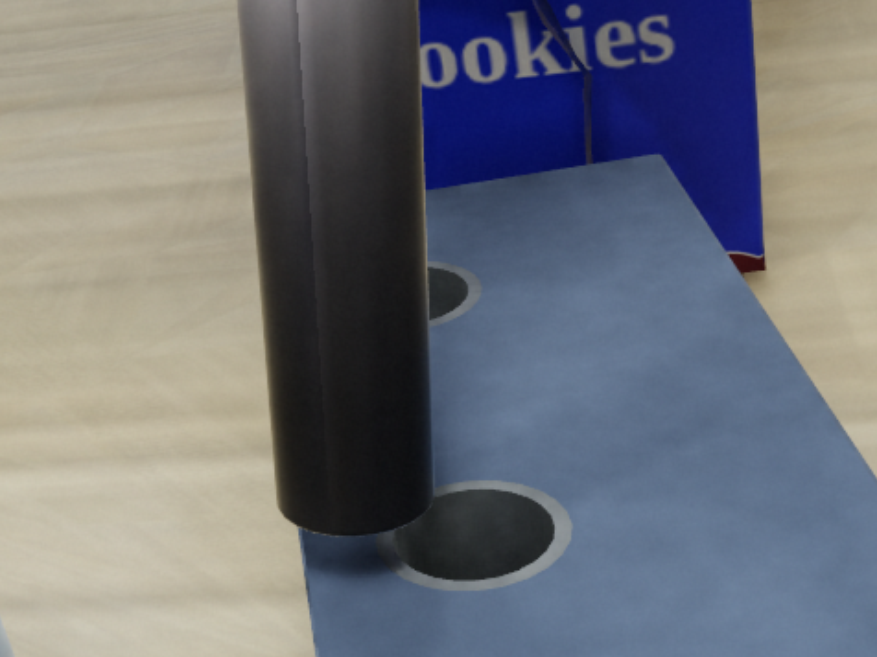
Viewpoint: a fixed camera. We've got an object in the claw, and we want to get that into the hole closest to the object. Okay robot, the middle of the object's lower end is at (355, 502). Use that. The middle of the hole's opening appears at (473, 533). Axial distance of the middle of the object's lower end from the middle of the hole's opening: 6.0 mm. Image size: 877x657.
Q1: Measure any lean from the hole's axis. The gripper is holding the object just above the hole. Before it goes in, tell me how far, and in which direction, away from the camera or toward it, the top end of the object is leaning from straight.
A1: 6 degrees, away from the camera

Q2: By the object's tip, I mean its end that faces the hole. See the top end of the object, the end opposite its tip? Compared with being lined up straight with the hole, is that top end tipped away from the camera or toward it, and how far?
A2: Away from the camera, 6 degrees.

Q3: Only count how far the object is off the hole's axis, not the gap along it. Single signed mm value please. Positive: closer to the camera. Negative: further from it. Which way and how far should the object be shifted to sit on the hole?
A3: -1

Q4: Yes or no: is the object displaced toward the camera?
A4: Yes

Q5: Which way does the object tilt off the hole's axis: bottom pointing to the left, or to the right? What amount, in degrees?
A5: 4° left

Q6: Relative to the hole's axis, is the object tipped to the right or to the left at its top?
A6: right

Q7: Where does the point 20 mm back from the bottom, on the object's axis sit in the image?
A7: (344, 303)

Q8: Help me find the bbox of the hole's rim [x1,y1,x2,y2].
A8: [392, 489, 555, 580]

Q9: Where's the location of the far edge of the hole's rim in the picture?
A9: (466, 489)

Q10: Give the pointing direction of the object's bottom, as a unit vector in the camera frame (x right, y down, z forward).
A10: [0.07, 0.89, 0.46]

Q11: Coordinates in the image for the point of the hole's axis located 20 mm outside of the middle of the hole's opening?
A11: (455, 351)

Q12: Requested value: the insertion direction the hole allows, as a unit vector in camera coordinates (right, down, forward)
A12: [0.14, 0.83, 0.54]

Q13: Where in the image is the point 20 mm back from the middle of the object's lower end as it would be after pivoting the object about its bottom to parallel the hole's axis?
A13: (329, 314)

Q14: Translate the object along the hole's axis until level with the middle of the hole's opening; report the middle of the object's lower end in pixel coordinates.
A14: (362, 554)

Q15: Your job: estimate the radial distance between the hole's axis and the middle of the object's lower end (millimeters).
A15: 11
